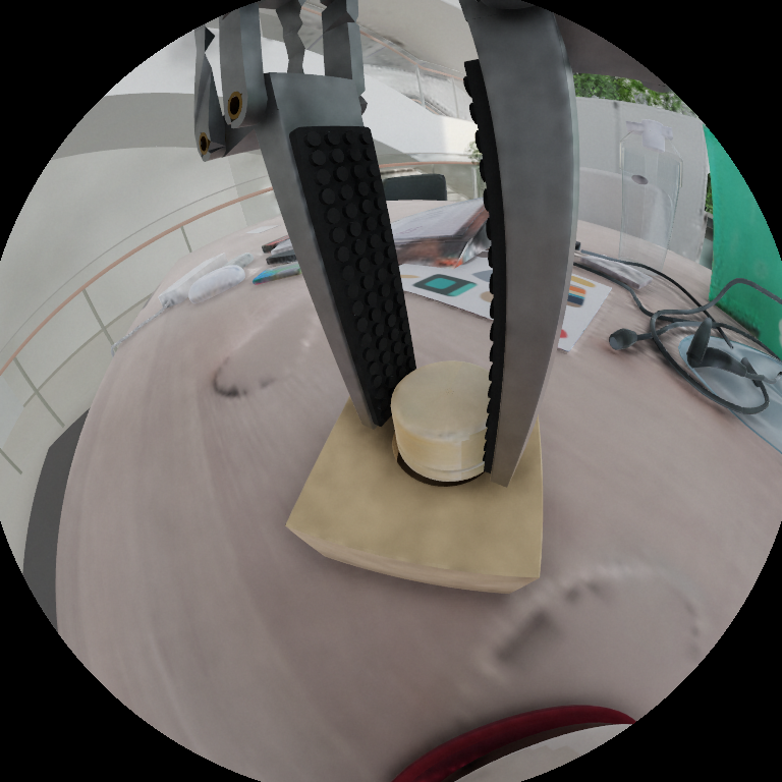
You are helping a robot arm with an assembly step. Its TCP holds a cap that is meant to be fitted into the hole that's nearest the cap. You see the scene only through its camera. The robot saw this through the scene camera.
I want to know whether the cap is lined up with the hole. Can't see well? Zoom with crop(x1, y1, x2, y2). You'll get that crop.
crop(340, 340, 550, 550)
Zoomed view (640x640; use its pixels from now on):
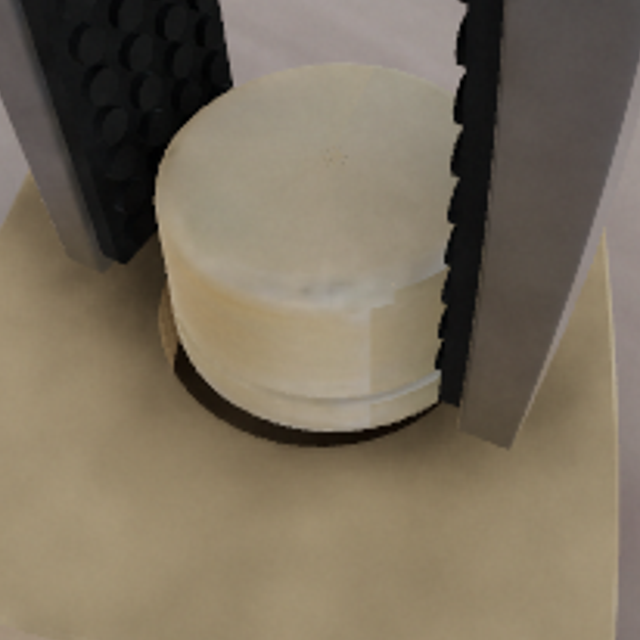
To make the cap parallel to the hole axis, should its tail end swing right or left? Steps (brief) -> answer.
Bottom at (337, 297)
10 mm back along its center line: (333, 220)
If it were straight, that would be at (338, 225)
The difference has a component of 4.7 px left
At about 11.74 px/mm, that's 4.7 / 11.74 = 0.4 mm
Its tail end leans asin(0.4 / 10) = 2° that way, so its bottom points right
Final answer: right
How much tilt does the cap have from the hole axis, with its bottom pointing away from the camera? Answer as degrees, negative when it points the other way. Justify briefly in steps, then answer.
Bottom at (337, 297)
10 mm back along its center line: (333, 220)
If it were straight, that would be at (338, 225)
The difference has a component of 5.1 px farther from the camera
At about 8.77 px/mm, that's 5.1 / 8.77 = 0.6 mm
Its tail end leans asin(0.6 / 10) = 3° that way, so its bottom points closer to the camera
Final answer: -3
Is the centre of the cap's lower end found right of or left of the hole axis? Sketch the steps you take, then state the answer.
Bottom at (337, 297), hole at (321, 301)
Gap along the axis ≈ 1.3 mm
Pushed straight in, it lands at (337, 305)
Its miss has a component of 15.9 px right
Scale that way ≈ 10.54 px/mm
Offset = 15.9 / 10.54 = 1.5 mm
Final answer: right
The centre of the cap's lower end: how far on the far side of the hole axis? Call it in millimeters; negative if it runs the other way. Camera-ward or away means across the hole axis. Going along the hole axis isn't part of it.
-0.5
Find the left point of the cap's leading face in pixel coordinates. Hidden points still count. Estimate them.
(178, 300)
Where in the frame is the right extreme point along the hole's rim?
(482, 299)
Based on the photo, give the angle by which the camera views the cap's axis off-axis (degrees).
41
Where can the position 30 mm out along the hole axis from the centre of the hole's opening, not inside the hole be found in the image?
(316, 42)
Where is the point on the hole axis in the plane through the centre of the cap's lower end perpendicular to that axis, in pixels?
(321, 293)
